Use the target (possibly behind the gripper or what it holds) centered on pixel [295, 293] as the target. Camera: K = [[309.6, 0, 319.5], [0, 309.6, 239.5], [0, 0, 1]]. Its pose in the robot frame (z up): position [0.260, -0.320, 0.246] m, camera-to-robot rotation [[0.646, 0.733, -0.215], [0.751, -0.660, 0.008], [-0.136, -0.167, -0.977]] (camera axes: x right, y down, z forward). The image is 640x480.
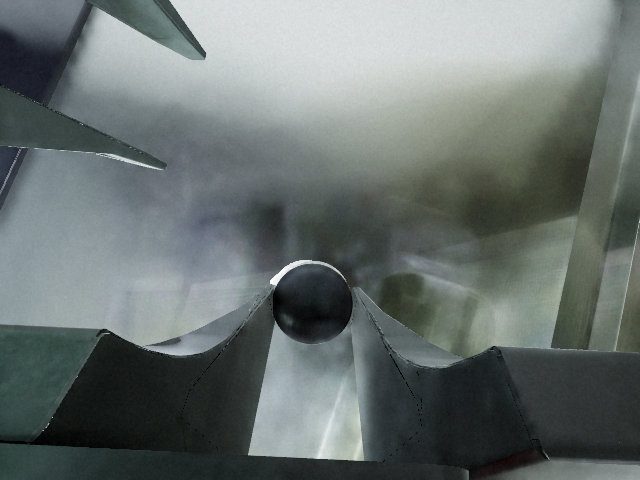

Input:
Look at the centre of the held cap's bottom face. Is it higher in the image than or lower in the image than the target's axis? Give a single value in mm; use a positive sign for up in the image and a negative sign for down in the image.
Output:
-2
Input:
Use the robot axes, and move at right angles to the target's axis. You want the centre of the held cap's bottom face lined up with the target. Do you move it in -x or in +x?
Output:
-x
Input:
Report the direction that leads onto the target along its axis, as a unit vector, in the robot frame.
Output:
[0.00, 0.00, -1.00]
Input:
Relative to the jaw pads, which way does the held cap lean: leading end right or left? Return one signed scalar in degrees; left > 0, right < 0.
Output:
0.0
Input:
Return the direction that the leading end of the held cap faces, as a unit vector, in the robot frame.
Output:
[-0.20, 0.01, -0.98]
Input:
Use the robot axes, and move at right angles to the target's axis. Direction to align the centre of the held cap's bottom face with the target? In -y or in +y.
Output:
-y
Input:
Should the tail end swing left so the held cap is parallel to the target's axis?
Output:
yes
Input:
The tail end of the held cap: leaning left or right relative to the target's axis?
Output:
right
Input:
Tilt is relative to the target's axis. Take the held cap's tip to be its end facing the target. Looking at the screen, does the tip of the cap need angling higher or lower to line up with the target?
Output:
Lower
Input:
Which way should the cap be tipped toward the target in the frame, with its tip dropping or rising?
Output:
dropping
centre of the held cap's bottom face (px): x=313, y=297
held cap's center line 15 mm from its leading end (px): x=312, y=302
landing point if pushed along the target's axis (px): x=315, y=297
